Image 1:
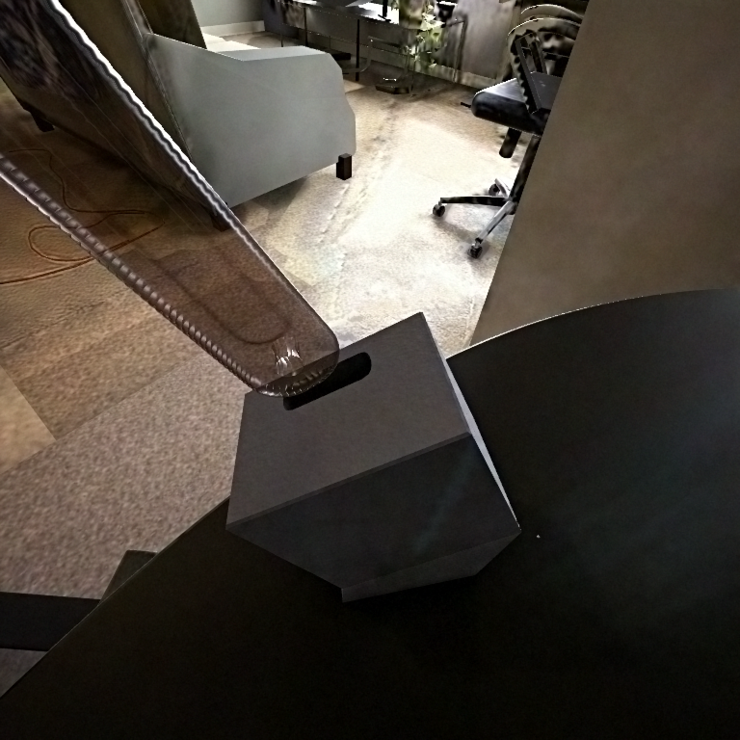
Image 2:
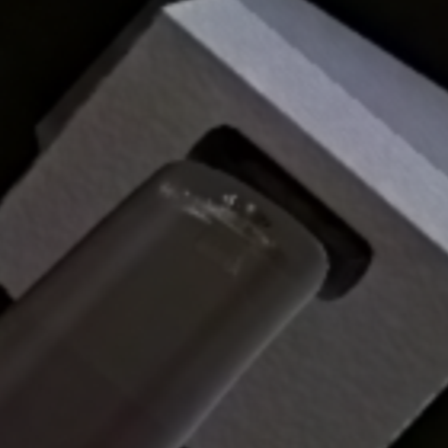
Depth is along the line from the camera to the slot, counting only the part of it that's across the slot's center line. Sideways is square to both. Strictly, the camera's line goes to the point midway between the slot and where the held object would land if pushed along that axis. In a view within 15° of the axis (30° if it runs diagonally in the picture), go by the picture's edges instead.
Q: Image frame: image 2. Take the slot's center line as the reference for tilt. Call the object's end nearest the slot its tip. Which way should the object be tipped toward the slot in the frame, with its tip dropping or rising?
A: dropping
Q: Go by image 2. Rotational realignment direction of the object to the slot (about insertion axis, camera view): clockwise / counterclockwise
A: clockwise
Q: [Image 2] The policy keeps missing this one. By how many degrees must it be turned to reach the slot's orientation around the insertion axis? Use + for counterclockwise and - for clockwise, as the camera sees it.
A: -7°
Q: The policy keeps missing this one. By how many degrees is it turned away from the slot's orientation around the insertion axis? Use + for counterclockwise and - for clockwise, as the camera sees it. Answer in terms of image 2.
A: 7°
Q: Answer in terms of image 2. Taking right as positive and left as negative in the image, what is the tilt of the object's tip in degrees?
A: 4°
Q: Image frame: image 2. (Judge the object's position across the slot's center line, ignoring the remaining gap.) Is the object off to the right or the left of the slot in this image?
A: The left
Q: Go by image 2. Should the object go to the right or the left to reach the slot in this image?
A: The right
